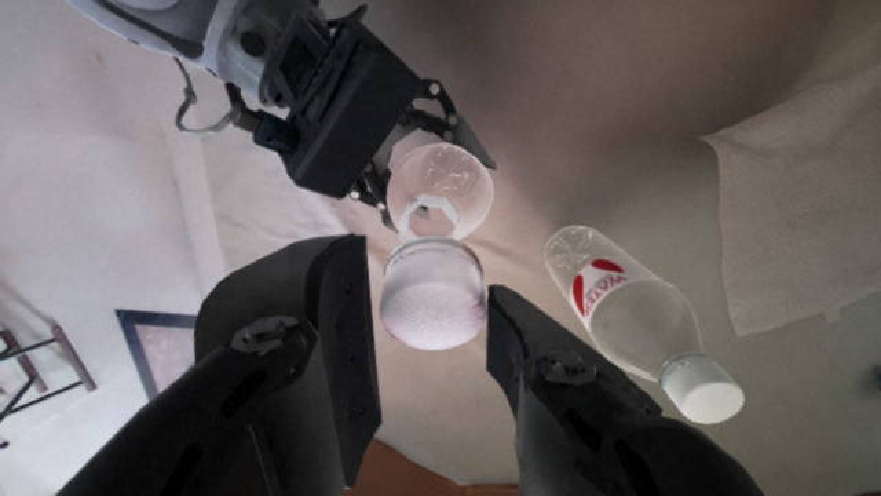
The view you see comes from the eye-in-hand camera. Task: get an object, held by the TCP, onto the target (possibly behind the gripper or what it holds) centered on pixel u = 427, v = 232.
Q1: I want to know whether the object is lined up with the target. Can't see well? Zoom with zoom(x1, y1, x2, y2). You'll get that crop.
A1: zoom(360, 190, 540, 370)
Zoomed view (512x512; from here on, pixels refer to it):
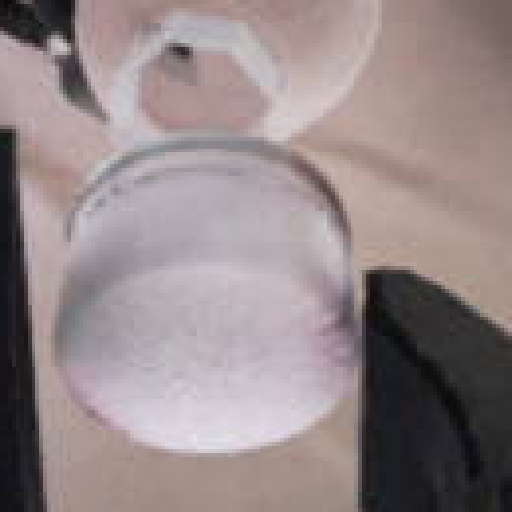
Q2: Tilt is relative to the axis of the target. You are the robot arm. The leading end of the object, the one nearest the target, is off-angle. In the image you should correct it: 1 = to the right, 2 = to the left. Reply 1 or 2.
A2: 1
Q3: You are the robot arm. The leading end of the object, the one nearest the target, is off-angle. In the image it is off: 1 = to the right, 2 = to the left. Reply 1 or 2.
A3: 2
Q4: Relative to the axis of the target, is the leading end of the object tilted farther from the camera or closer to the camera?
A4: Closer
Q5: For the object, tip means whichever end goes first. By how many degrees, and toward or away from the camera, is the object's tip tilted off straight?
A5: 14 degrees, toward the camera.
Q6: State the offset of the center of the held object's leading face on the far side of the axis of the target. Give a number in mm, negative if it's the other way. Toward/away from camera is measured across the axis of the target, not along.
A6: 2
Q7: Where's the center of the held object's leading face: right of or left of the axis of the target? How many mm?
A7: Right, 7 mm
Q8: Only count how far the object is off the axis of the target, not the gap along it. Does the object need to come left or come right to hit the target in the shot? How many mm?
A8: Left, 7 mm
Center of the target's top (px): (192, 119)
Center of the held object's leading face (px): (208, 242)
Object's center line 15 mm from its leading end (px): (206, 338)
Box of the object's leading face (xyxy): [68, 129, 348, 335]
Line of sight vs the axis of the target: 20°
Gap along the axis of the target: 34 mm
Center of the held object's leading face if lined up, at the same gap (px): (159, 210)
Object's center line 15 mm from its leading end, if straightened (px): (194, 307)
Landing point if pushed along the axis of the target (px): (229, 145)
